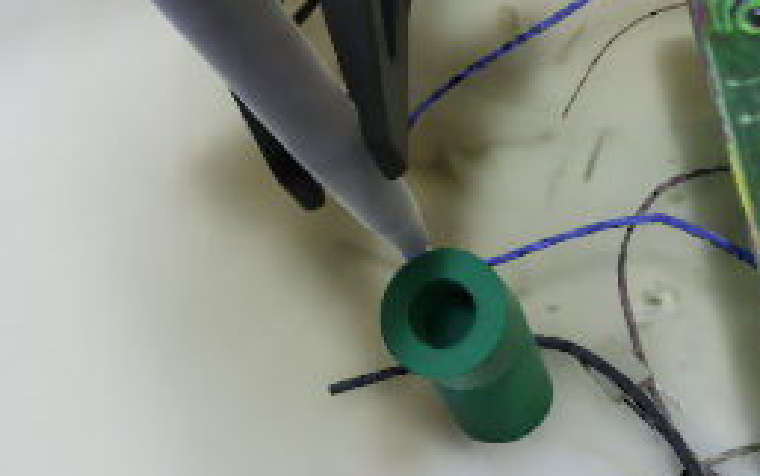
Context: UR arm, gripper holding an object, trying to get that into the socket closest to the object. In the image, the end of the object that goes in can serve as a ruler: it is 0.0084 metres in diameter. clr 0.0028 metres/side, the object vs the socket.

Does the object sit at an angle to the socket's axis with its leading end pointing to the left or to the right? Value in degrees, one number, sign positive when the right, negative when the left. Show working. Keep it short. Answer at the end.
Leading end at (414,242)
50 mm back along its center line: (345,157)
If it were straight, that would be at (336,173)
The difference has a component of 8.8 px to the right
At about 6.2 px/mm, that's 8.8 / 6.2 = 1.4 mm
Its tail end leans asin(1.4 / 50) = 2° that way, so its leading end points to the left
Final answer: -2

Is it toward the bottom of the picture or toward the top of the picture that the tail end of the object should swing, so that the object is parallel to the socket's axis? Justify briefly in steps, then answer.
Leading end at (414,242)
50 mm back along its center line: (345,157)
If it were straight, that would be at (336,173)
The difference has a component of 15.0 px toward the top of the picture
At about 6.64 px/mm, that's 15.0 / 6.64 = 2.3 mm
Its tail end leans asin(2.3 / 50) = 3° that way, so its leading end points toward the bottom of the picture
Final answer: Down

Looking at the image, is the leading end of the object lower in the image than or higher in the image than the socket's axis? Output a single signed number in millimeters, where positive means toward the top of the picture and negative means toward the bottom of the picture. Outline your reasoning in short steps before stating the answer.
Leading end at (414,242), socket at (441,313)
Gap along the axis ≈ 6.0 mm
Pushed straight in, it lands at (422,248)
Its miss has a component of 66.8 px toward the top of the picture
Scale that way ≈ 4.98 px/mm
Offset = 66.8 / 4.98 = 13.4 mm
Final answer: 13.4

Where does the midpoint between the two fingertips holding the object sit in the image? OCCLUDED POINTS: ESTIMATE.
(345,181)

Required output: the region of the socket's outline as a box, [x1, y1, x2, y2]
[408, 278, 475, 348]

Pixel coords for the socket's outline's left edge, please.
(407,315)

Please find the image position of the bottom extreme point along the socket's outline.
(441,348)
